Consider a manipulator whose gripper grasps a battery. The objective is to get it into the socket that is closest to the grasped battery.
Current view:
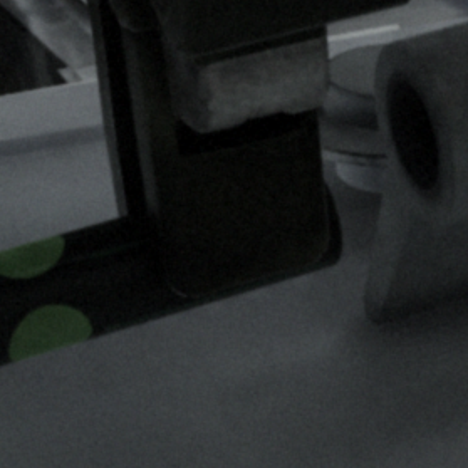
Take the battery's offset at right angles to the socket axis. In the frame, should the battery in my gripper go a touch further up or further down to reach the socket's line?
up
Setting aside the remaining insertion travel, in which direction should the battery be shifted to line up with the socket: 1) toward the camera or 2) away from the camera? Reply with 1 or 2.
1
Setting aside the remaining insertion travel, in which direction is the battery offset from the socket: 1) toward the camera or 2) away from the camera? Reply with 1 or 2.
2
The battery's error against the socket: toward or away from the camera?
Away
